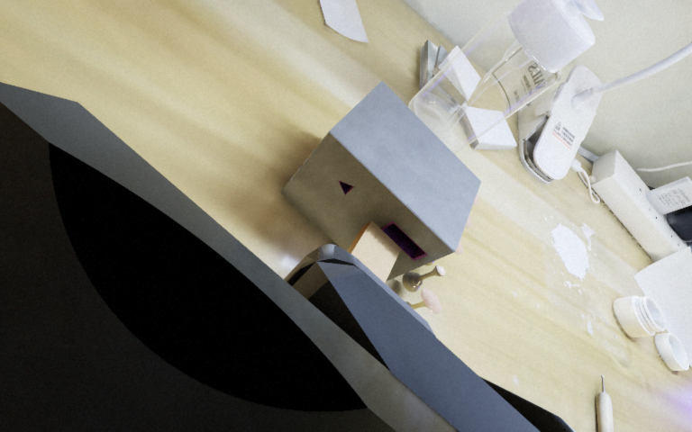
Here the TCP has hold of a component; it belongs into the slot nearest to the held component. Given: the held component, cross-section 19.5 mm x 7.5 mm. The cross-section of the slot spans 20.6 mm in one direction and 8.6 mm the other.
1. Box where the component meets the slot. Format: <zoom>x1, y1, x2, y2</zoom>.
<zoom>300, 170, 450, 320</zoom>
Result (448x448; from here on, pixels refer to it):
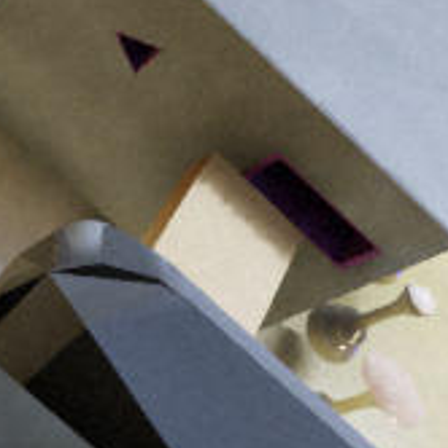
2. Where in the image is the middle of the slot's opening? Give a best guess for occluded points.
(310, 213)
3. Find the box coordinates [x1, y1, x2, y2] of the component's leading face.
[185, 147, 305, 251]
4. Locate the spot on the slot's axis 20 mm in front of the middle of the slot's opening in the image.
(260, 308)
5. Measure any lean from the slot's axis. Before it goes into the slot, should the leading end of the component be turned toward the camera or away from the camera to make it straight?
toward
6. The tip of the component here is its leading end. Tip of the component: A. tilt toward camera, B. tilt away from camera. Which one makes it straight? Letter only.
A
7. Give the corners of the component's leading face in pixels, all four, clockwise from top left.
(185, 168), (214, 147), (305, 233), (274, 251)
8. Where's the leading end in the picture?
(245, 200)
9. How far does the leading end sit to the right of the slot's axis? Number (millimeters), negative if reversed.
-10
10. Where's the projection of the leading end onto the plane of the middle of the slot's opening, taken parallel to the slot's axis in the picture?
(252, 189)
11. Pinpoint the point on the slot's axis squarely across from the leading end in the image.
(304, 225)
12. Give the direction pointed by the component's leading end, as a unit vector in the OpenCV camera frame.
[0.42, -0.59, 0.69]
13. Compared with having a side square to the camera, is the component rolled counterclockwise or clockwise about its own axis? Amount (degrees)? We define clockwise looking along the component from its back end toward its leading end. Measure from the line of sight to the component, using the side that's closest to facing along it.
20.5° clockwise
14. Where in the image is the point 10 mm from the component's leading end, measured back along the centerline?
(221, 243)
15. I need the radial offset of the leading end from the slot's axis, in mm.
10
